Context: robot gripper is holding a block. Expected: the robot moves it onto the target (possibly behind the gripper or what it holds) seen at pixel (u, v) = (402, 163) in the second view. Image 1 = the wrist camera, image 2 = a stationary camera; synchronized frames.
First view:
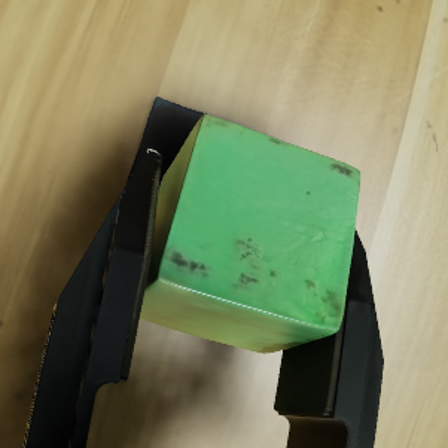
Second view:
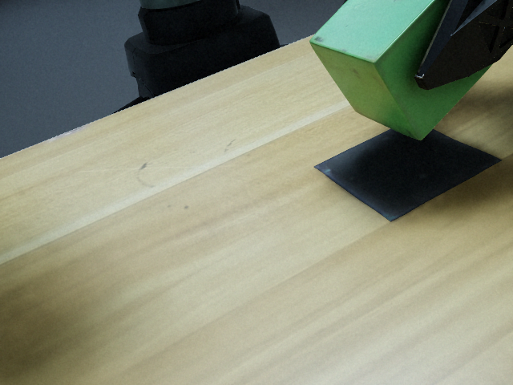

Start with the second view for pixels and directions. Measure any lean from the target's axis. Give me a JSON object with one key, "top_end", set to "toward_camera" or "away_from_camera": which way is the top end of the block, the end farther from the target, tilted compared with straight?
{"top_end": "toward_camera"}
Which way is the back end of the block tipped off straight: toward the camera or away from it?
The back end is tipped toward the camera.
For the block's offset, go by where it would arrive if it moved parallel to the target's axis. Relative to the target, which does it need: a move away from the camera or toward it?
toward
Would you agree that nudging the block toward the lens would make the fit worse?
No
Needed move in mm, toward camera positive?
12 mm
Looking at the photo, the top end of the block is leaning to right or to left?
left
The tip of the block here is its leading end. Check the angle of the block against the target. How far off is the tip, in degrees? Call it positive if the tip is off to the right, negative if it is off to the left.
+21.3°
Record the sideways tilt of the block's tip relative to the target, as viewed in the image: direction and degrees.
Right, 21.3°
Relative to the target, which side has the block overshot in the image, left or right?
Right
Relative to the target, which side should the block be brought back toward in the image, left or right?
Left
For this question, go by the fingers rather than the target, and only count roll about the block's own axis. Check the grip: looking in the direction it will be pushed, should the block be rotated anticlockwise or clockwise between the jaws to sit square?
It should be rotated anticlockwise between the jaws.
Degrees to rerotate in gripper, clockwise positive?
-2.6°
